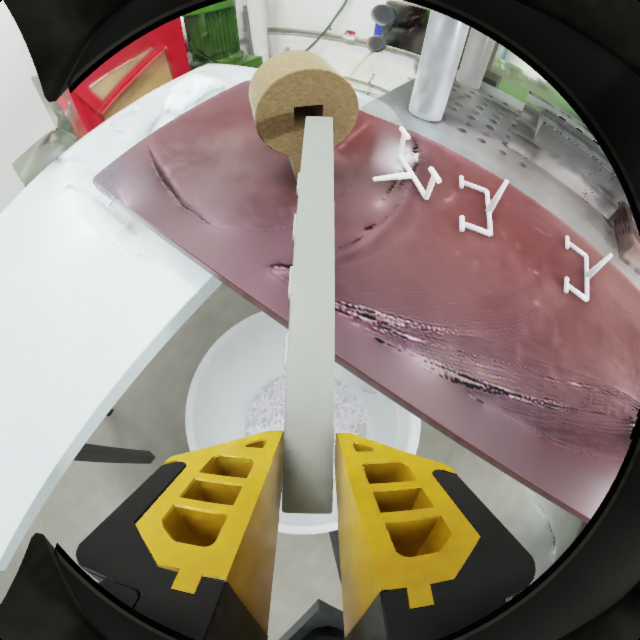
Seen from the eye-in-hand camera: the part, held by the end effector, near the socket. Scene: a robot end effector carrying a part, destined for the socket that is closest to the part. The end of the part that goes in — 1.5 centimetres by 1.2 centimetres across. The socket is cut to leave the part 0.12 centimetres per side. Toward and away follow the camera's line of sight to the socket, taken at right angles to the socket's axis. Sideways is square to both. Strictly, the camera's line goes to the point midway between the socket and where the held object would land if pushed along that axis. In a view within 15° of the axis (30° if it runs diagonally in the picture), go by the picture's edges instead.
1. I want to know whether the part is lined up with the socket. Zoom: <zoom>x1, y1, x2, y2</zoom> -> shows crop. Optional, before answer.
<zoom>280, 80, 380, 180</zoom>
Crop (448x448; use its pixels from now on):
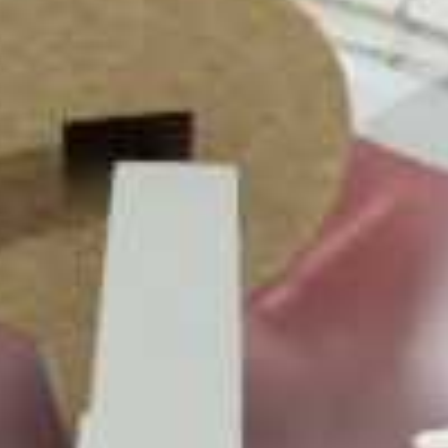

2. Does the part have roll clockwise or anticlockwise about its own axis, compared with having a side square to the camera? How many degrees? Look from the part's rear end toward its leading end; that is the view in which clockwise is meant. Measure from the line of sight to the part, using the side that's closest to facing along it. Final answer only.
0°

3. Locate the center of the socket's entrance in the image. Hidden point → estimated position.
x=127, y=160

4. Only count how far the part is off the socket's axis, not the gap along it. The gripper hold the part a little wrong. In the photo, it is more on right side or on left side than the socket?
Right side

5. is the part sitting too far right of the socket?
yes

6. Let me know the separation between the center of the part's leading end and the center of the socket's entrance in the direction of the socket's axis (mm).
13.0

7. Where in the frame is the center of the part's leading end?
x=174, y=199

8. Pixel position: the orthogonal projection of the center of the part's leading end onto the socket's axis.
x=151, y=205

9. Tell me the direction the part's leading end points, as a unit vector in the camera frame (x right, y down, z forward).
[0.02, -0.93, 0.37]

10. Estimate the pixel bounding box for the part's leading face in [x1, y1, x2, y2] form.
[114, 159, 237, 238]

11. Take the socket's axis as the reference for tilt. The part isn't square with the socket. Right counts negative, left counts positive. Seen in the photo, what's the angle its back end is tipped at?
16°

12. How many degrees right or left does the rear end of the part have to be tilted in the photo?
16° right.
